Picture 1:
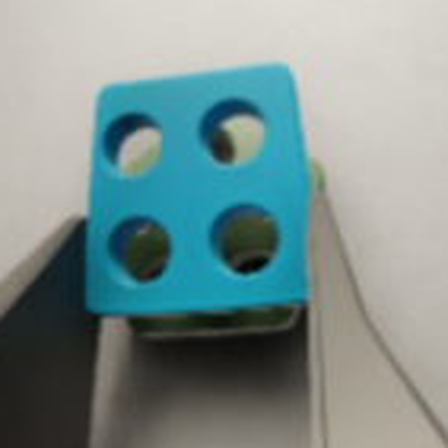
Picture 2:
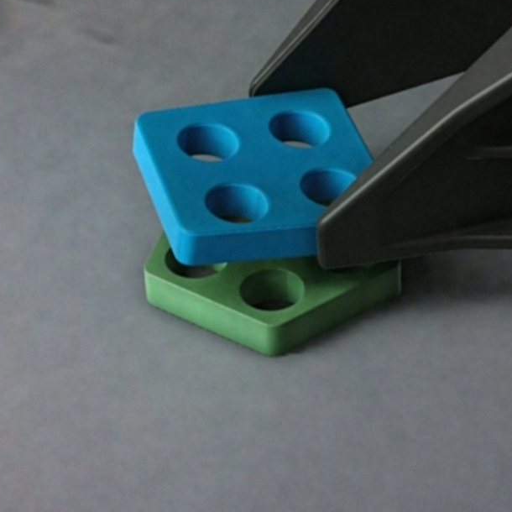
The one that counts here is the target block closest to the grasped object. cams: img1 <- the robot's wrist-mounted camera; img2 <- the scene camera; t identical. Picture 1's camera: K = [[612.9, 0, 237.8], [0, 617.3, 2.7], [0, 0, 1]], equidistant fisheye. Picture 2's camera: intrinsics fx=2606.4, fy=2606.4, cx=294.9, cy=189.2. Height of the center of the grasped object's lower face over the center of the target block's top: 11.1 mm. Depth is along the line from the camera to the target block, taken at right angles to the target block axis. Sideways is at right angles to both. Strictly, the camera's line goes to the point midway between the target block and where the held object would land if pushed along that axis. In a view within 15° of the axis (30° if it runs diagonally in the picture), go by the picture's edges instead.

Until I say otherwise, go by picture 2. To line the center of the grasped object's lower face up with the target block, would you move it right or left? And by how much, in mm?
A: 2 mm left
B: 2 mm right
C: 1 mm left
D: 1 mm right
B
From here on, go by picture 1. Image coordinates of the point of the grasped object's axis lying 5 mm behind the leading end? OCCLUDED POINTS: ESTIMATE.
(195, 190)
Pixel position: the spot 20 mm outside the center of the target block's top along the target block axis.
(183, 189)
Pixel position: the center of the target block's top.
(206, 222)
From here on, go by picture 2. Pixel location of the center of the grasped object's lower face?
(259, 194)
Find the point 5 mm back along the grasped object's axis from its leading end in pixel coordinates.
(262, 175)
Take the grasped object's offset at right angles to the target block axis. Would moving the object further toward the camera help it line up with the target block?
Yes
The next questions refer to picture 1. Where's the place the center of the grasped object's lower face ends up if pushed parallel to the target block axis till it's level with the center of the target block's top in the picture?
(214, 214)
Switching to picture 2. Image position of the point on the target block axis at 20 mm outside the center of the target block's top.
(268, 163)
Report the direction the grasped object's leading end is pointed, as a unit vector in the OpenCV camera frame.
[-0.11, 0.77, 0.63]
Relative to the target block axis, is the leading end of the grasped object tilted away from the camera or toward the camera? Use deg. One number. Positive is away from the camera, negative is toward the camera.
1
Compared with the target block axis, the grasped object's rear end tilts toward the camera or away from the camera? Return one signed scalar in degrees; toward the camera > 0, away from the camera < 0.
1
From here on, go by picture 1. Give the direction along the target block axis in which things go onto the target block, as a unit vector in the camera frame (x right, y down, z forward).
[0.16, 0.60, 0.78]
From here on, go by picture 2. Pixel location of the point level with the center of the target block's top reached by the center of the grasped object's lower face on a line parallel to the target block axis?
(262, 237)
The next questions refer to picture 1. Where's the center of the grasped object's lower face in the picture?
(202, 196)
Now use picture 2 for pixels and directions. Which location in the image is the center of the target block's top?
(272, 240)
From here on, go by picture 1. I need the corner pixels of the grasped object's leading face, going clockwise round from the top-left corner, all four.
(100, 102), (300, 72), (328, 302), (102, 317)
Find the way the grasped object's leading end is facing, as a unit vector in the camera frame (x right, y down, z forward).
[0.21, 0.48, 0.85]
